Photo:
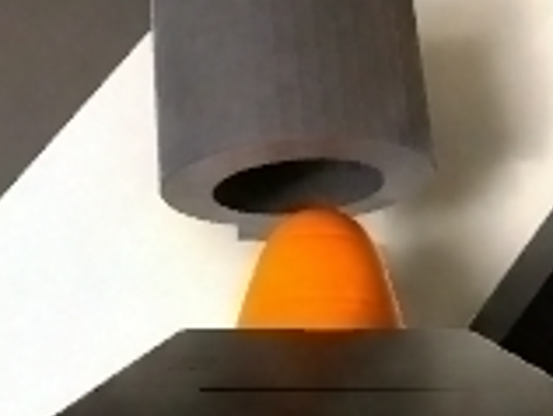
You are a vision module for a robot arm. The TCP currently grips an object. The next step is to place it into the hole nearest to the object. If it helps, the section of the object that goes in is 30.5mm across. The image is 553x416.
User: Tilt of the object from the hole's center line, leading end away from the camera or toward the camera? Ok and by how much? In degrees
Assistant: away, 0.3 degrees
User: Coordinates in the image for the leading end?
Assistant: [320, 210]
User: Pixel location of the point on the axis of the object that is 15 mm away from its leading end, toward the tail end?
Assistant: [319, 290]
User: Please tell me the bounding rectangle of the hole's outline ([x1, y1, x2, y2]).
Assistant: [212, 158, 384, 215]
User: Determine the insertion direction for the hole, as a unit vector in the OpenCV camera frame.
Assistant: [-0.09, -0.97, 0.22]
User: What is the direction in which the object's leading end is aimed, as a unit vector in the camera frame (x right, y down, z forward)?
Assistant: [0.01, -0.98, 0.22]
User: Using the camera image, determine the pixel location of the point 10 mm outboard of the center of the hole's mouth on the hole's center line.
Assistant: [303, 241]
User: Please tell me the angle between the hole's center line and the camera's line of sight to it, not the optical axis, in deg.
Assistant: 72.1 degrees
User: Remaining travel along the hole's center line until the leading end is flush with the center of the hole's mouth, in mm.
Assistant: 5 mm
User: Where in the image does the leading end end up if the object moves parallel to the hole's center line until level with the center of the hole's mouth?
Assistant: [318, 185]
